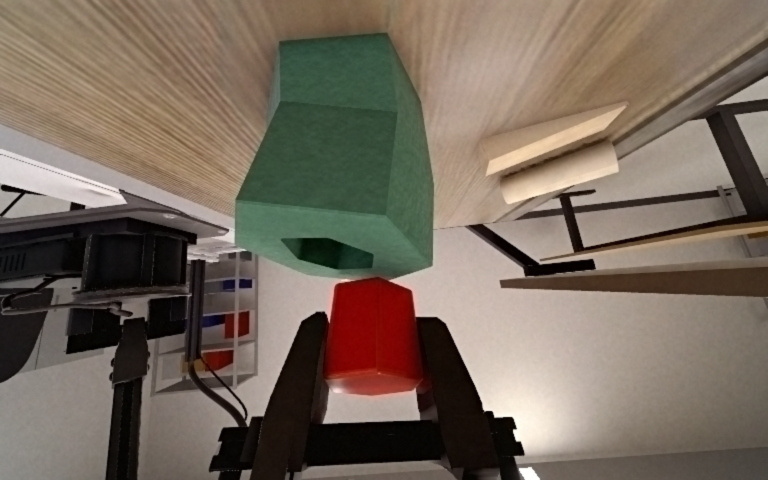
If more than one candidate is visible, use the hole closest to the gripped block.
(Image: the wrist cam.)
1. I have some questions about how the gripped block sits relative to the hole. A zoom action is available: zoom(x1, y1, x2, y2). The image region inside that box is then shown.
zoom(230, 160, 550, 480)
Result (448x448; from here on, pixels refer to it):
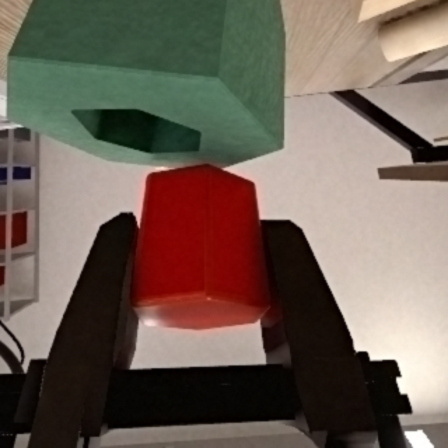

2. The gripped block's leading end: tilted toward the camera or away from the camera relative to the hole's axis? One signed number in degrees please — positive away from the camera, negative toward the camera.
19

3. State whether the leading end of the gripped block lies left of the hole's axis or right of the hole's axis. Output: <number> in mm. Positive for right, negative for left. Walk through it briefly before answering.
Leading end at (202, 192), hole at (143, 134)
Gap along the axis ≈ 12.8 mm
Pushed straight in, it lands at (206, 159)
Its miss has a component of 65.3 px right
Scale that way ≈ 2.77 px/mm
Offset = 65.3 / 2.77 = 23.6 mm
Answer: 23.6

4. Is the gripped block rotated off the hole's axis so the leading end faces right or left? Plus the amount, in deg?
4° left

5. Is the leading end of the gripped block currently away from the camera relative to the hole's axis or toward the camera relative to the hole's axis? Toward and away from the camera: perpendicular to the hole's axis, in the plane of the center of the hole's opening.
away

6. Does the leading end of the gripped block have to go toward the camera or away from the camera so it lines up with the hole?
toward

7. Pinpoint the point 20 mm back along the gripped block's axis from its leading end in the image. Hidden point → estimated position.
(202, 246)

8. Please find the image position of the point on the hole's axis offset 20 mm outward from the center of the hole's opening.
(130, 195)

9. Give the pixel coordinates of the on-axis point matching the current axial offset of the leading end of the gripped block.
(135, 172)

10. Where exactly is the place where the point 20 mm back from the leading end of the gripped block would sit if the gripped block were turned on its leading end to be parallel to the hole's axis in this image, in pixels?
(195, 250)
